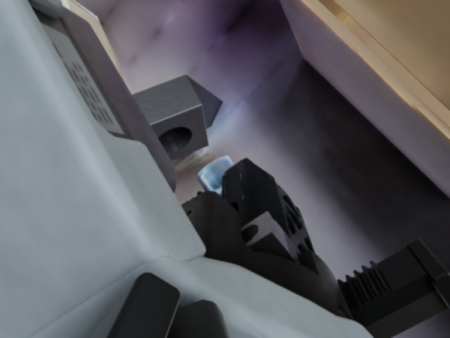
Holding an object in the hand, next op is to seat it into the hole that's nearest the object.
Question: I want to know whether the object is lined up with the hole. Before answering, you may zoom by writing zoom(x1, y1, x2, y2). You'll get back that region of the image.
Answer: zoom(100, 60, 260, 220)
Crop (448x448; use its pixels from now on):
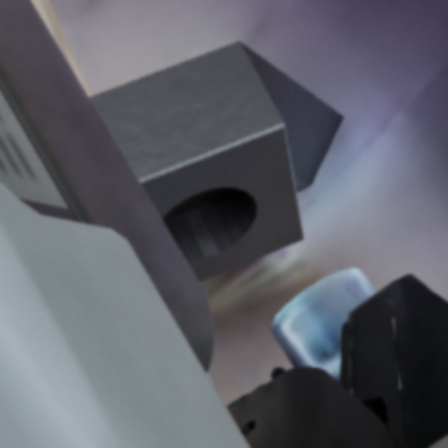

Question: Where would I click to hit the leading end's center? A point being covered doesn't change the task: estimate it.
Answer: (315, 301)

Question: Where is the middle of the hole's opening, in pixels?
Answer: (205, 226)

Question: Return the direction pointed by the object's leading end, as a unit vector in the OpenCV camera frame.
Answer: [-0.56, -0.78, 0.28]

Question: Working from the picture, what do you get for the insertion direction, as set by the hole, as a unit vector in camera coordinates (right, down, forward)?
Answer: [-0.41, -0.78, 0.47]

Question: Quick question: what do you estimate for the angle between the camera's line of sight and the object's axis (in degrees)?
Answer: 72.6°

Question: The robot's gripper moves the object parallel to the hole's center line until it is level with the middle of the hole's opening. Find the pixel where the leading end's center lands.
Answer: (254, 183)

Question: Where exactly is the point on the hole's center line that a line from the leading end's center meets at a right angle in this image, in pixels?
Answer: (261, 344)

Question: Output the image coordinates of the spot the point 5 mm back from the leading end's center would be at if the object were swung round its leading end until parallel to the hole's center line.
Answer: (328, 326)

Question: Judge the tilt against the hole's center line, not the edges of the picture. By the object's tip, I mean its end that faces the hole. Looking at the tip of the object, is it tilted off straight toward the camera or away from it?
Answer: Toward

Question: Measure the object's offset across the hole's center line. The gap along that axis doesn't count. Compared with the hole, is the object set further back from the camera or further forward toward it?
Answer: Further forward

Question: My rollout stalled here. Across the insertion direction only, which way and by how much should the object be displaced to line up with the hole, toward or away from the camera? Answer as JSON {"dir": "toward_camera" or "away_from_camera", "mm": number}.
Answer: {"dir": "away_from_camera", "mm": 5}
